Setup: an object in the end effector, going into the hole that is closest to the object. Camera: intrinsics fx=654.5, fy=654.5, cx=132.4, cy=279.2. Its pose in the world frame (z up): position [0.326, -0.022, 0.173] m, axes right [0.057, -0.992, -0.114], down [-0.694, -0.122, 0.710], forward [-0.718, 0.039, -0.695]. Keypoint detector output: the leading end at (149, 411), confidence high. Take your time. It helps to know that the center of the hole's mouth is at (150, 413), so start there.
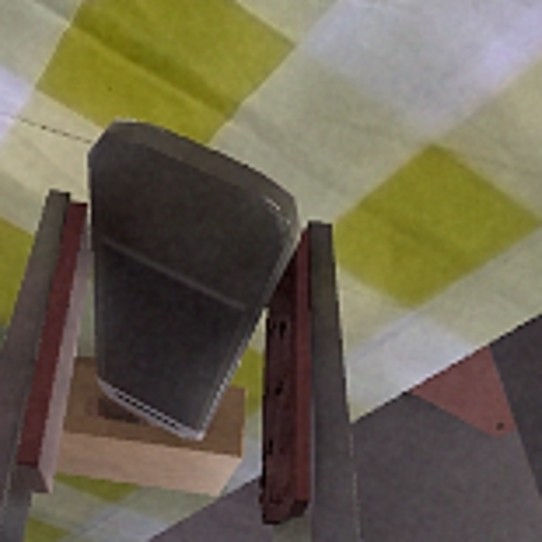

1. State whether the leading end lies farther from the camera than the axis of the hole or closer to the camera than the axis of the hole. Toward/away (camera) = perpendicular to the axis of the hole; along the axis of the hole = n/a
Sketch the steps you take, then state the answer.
Leading end at (149, 411), hole at (150, 413)
Gap along the axis ≈ 16.9 mm
Pushed straight in, it lands at (147, 429)
Its miss has a component of 15.5 px closer to the camera
Scale that way ≈ 3.09 px/mm
Offset = 15.5 / 3.09 = 5.0 mm
Answer: closer
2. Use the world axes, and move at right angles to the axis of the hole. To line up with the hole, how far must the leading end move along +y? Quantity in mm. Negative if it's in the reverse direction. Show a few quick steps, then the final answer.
Move right ≈ 0.1 mm, along [-0.01, -1.00, 0.04]
Move farther from the camera ≈ 5.0 mm, along [0.25, -0.04, -0.97]
y: 0.1 × -1.0 + 5.0 × -0.04 = -0.3 mm
Answer: -0.3
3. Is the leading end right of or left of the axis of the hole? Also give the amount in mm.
left, 0.1 mm
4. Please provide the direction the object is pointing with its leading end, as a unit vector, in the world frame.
[-0.96, 0.01, -0.27]
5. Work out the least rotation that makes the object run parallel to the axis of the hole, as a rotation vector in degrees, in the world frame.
[0, 1, 1]
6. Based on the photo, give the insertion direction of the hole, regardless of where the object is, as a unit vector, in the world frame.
[-0.97, 0.00, -0.25]
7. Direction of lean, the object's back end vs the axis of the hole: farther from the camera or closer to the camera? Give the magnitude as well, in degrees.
closer, 1 deg
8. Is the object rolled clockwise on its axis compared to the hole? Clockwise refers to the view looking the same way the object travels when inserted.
yes
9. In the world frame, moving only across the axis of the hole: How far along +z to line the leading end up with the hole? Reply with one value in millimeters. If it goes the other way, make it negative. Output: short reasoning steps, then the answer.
Move right ≈ 0.1 mm, along [-0.01, -1.00, 0.04]
Move farther from the camera ≈ 5.0 mm, along [0.25, -0.04, -0.97]
z: 0.1 × 0.04 + 5.0 × -0.97 = -4.8 mm
Answer: -4.8
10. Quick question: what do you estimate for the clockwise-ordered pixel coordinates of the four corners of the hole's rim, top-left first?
(98, 395), (205, 410), (203, 432), (94, 417)
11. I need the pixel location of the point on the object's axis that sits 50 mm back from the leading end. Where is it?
(162, 345)
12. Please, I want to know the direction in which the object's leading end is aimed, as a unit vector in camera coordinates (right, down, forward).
[-0.03, 0.47, 0.88]
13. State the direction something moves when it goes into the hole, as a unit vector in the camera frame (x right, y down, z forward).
[-0.03, 0.50, 0.87]
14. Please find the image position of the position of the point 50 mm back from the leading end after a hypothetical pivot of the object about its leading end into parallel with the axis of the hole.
(161, 340)
